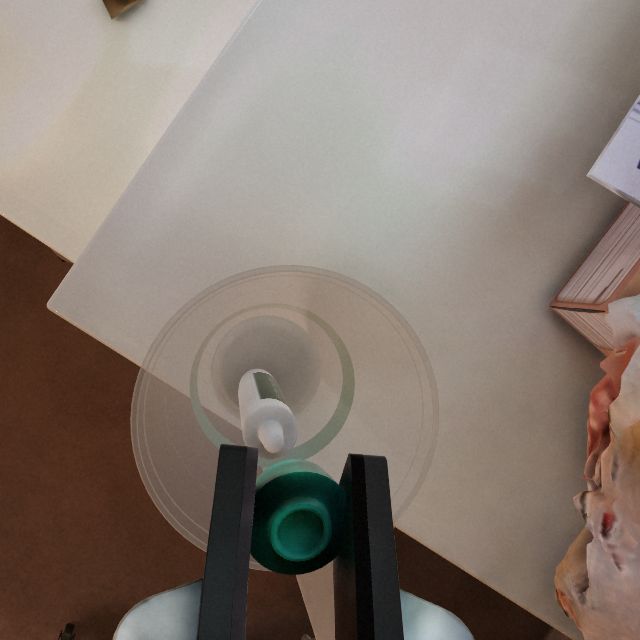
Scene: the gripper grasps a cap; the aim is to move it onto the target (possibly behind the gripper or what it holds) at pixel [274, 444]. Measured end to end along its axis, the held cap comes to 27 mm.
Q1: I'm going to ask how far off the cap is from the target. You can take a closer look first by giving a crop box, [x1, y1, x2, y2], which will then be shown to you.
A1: [160, 400, 400, 640]
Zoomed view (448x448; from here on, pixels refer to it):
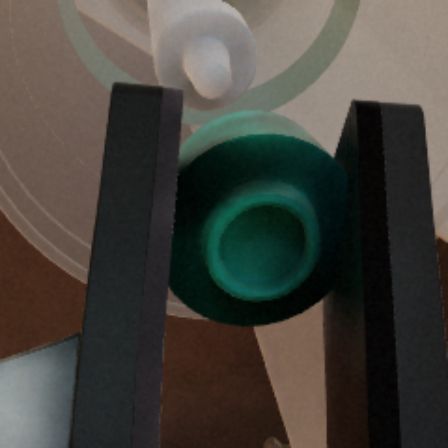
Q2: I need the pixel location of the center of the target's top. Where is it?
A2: (213, 82)
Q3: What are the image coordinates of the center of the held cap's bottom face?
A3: (245, 186)
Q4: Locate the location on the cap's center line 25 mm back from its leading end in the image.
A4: (262, 242)
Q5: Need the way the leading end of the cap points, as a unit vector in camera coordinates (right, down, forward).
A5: [-0.11, 0.06, 0.99]
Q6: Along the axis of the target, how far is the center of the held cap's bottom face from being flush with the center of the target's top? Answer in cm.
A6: Hard to tell from nearly end-on: about 4.60 to 6.70 cm. A side view would help.
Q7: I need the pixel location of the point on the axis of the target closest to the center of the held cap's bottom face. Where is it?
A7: (255, 219)
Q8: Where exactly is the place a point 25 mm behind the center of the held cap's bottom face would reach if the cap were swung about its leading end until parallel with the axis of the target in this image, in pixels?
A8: (272, 275)
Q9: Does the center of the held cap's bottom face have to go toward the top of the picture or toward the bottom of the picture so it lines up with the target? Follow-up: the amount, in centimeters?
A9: down, 0.38 cm
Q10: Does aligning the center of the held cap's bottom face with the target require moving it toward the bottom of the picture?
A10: yes
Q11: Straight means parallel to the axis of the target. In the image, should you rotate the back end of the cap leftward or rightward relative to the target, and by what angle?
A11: Rightward, 2°
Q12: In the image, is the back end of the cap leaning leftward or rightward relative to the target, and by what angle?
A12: Leftward, 2°
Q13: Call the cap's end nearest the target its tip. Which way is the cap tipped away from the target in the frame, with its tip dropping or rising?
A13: dropping
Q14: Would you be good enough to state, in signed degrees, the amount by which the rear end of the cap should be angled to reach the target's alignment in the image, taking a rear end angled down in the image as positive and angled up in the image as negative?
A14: +7°
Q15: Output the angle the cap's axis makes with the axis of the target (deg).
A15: 7°
